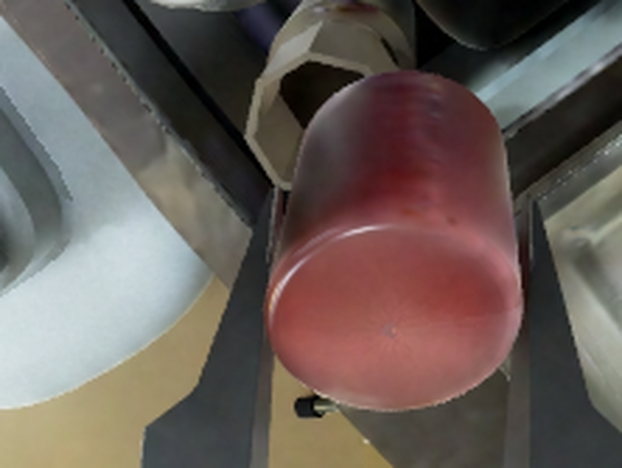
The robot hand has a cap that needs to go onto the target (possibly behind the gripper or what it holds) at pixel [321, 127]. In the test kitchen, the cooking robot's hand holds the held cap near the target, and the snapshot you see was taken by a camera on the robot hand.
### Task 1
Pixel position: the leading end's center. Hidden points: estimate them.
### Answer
(402, 162)
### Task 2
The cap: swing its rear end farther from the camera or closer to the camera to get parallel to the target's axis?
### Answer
closer
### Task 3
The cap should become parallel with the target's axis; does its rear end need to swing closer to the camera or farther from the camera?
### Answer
closer
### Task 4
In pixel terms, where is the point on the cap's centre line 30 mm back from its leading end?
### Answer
(401, 291)
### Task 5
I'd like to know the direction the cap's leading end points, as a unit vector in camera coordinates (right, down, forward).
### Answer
[0.06, -0.41, 0.91]
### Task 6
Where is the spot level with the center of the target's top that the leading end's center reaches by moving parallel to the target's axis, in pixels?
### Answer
(402, 130)
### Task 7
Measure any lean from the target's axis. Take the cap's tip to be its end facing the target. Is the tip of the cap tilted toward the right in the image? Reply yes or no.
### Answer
no
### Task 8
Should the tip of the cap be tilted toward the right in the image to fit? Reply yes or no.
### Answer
yes
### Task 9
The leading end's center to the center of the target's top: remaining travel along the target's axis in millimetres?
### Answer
17.7 mm
